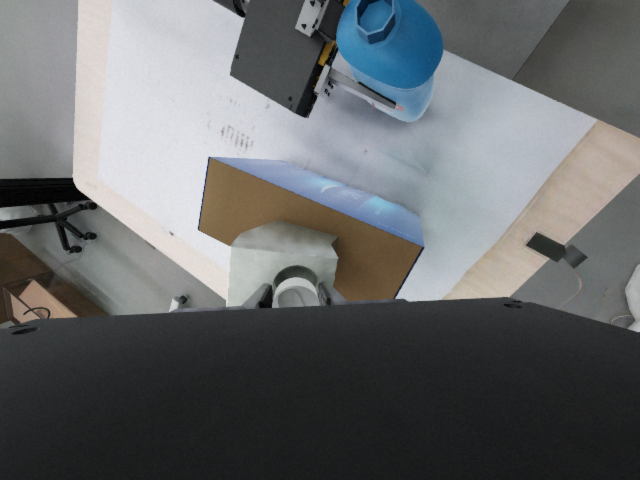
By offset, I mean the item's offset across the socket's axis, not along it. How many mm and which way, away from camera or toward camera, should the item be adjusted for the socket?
7 mm toward the camera.
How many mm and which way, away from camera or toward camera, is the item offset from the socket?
7 mm away from the camera.
